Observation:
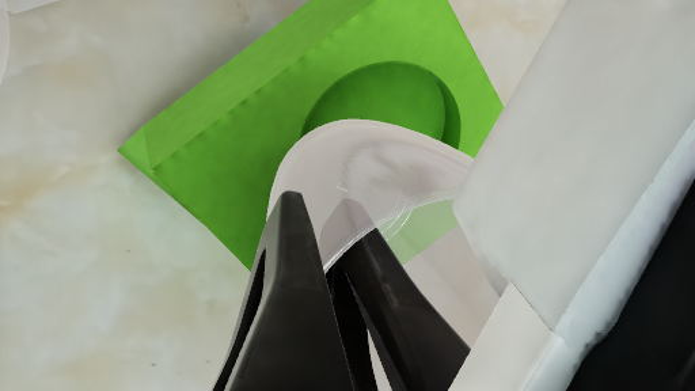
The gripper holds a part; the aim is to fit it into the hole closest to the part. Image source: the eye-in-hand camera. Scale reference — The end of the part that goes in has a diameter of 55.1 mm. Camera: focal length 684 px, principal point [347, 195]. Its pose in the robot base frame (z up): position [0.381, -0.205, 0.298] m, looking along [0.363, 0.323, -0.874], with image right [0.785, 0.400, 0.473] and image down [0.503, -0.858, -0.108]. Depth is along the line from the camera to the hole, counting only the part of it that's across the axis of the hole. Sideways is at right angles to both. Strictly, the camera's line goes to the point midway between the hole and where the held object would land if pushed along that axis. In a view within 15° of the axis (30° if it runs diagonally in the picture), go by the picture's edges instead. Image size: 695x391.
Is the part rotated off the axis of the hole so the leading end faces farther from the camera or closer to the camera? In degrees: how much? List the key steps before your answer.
Leading end at [345, 187]
20 mm back along its center line: [363, 215]
If it were straight, that would be at [365, 217]
The difference has a component of 3.1 px closer to the camera
At about 2.68 px/mm, that's 3.1 / 2.68 = 1.2 mm
Its rear end leans asin(1.2 / 20) = 3° that way, so its leading end points farther from the camera
So: 3 deg farther
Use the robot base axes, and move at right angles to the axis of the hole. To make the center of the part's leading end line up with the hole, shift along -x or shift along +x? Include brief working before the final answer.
Move right ≈ 18.1 mm, along [0.30, 0.83, 0.48]
Move farther from the camera ≈ -0.8 mm, along [0.94, -0.16, -0.30]
x: 18.1 × 0.3 + -0.8 × 0.94 = 4.7 mm
So: +x
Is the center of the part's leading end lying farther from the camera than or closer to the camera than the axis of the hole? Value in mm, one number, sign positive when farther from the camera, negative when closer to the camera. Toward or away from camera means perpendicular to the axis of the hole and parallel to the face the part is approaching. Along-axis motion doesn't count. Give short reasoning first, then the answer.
Leading end at [345, 187], hole at [382, 145]
Gap along the axis ≈ 5.4 mm
Pushed straight in, it lands at [340, 180]
Its miss has a component of 2.0 px farther from the camera
Scale that way ≈ 2.55 px/mm
Offset = 2.0 / 2.55 = 0.8 mm
So: 0.8
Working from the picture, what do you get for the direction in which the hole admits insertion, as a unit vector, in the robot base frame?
[-0.17, 0.54, -0.82]
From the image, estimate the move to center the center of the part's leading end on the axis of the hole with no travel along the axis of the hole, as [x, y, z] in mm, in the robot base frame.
[4.7, 15.1, 8.9]
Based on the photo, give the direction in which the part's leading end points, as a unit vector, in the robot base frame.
[-0.12, 0.53, -0.84]
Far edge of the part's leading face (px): [383, 235]
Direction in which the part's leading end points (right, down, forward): [-0.28, -0.43, 0.86]
